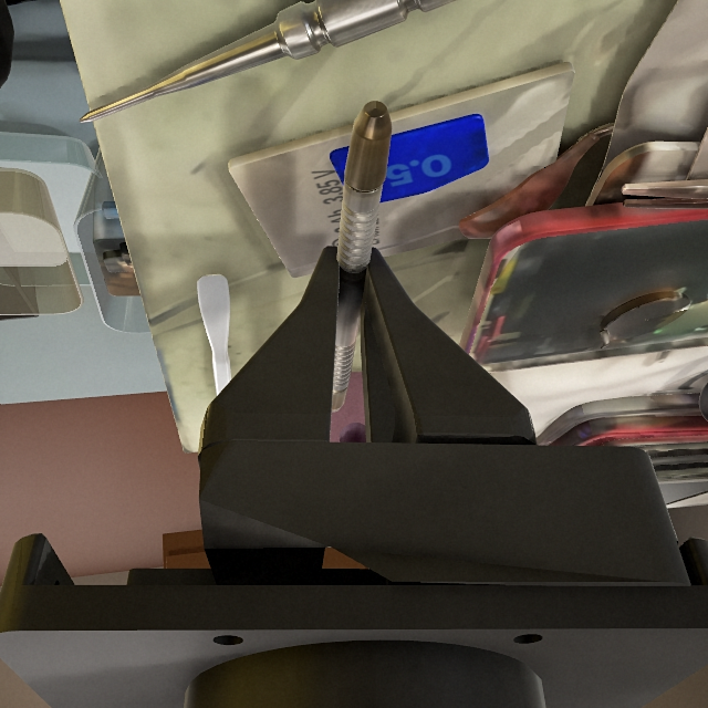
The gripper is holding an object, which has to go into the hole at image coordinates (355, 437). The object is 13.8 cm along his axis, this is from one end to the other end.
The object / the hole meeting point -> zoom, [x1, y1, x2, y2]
[290, 360, 420, 490]
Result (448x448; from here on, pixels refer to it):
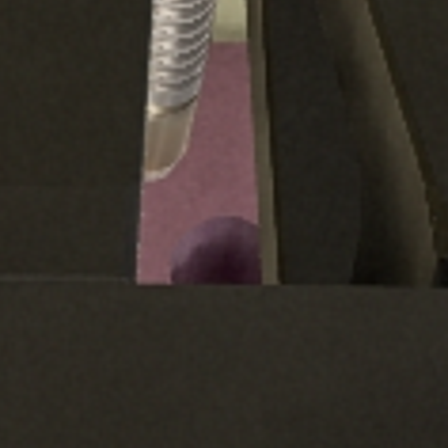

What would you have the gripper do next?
Shift the object 0.0098 m right and 0.0038 m toward the camera. Then guide it straight in.
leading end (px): (148, 155)
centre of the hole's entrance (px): (225, 267)
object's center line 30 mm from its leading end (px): (166, 32)
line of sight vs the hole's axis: 20 degrees
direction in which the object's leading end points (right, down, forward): [-0.08, 0.44, 0.90]
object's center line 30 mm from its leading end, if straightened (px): (162, 29)
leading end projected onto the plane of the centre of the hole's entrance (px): (140, 220)
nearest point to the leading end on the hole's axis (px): (238, 205)
